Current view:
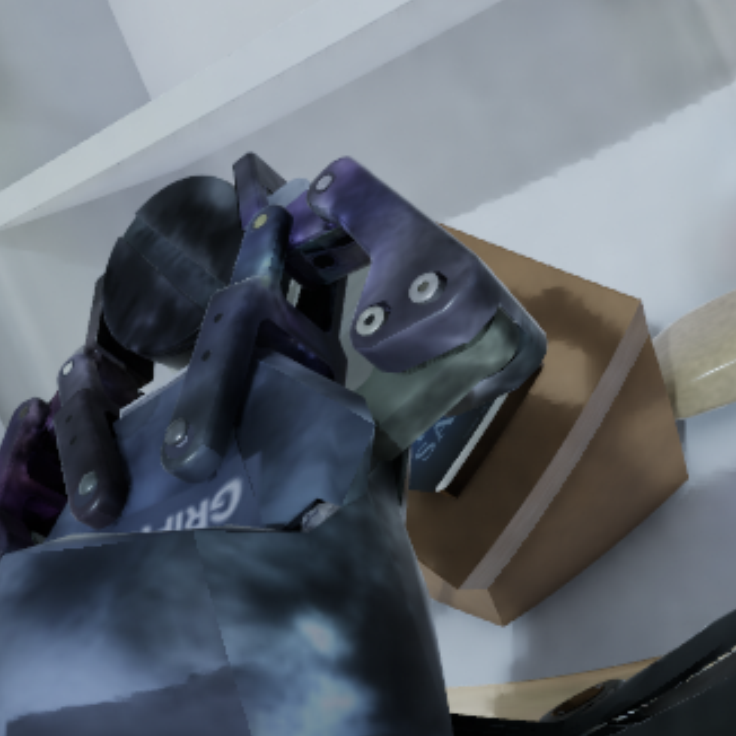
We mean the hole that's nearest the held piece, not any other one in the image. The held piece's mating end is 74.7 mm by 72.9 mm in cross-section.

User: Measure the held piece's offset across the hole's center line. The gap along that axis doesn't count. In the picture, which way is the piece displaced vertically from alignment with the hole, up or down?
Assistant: Up

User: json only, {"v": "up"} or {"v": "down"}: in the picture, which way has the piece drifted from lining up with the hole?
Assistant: {"v": "up"}

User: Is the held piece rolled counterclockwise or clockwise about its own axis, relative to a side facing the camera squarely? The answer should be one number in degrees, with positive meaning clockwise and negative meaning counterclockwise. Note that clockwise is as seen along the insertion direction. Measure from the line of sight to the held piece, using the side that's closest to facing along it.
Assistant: 5

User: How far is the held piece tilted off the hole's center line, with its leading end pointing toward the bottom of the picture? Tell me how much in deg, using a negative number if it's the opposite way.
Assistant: -3

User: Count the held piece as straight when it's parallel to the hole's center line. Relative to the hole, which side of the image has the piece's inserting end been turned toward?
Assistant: Right

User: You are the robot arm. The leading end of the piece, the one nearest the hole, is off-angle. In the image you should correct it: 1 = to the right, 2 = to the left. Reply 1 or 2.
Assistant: 2

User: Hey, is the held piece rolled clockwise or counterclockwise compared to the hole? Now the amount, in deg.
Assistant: 1 degree clockwise

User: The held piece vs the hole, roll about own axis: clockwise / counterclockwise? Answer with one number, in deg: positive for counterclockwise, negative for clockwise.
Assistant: -1
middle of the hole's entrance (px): (439, 395)
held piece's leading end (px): (427, 389)
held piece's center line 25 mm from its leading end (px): (404, 378)
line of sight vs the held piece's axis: 27 degrees
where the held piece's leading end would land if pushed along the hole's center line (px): (431, 393)
